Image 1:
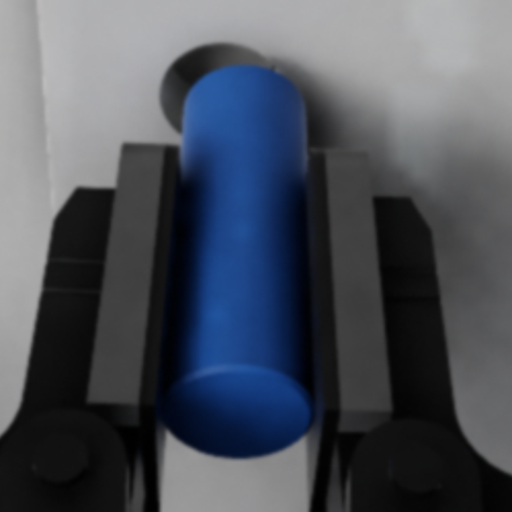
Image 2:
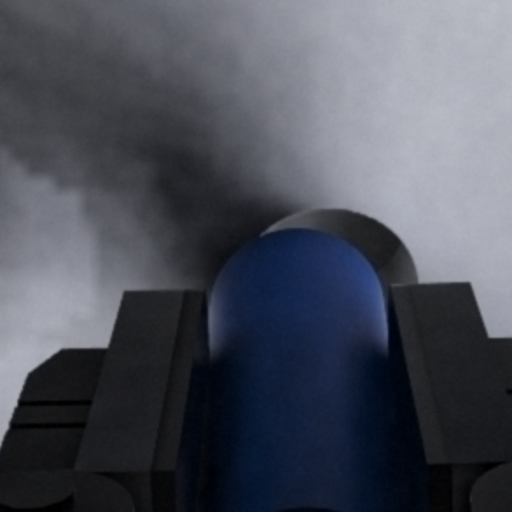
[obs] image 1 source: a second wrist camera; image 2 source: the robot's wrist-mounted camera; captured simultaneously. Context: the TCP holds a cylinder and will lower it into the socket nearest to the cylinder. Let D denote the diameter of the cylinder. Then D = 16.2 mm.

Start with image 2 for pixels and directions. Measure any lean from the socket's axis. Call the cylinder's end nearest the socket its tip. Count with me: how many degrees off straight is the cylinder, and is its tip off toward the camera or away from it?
7 degrees, away from the camera.
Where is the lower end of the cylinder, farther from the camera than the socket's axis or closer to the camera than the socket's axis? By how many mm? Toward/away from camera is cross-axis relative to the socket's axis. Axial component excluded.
Farther, 0.1 mm
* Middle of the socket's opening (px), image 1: (223, 97)
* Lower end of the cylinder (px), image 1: (244, 110)
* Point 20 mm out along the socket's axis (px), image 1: (220, 187)
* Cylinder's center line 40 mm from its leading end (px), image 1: (239, 347)
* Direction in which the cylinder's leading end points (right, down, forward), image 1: [0.02, -0.67, 0.74]
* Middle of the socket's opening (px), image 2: (328, 287)
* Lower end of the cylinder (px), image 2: (297, 306)
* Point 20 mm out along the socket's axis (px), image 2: (332, 411)
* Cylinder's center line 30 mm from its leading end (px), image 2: (302, 471)
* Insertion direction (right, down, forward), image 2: [0.00, -0.36, 0.93]
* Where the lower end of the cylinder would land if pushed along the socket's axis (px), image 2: (297, 289)
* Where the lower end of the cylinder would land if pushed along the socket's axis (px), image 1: (244, 97)
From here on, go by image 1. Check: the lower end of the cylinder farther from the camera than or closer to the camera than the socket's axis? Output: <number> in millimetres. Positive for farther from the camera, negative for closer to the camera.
-0.1
